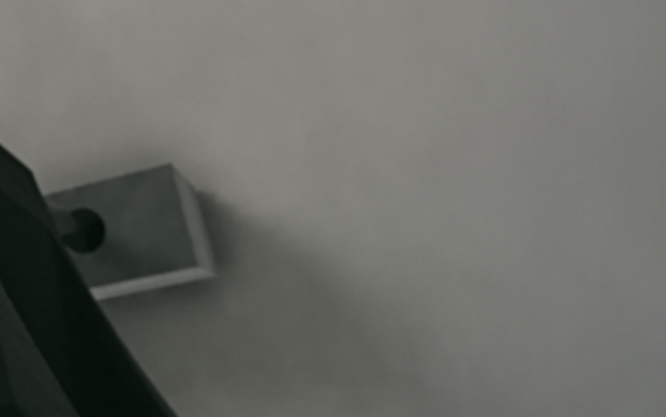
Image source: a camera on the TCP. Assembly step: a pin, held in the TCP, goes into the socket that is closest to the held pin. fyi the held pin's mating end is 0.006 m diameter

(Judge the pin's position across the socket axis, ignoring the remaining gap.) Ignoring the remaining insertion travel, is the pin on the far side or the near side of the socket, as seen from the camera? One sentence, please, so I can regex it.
It is on the far side.
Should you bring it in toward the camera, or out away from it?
In toward the camera
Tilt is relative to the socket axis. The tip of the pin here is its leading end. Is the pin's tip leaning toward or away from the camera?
It's leaning toward the camera.
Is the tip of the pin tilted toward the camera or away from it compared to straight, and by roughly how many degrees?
Toward the camera, 12°
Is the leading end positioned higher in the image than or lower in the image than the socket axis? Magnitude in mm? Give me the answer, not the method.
Higher, 0.2 mm
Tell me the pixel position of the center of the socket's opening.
[82, 230]
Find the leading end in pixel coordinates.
[72, 225]
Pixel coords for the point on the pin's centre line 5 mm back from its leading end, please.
[60, 222]
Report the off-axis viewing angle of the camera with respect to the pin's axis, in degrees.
30 degrees
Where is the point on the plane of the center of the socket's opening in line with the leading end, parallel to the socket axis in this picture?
[76, 227]
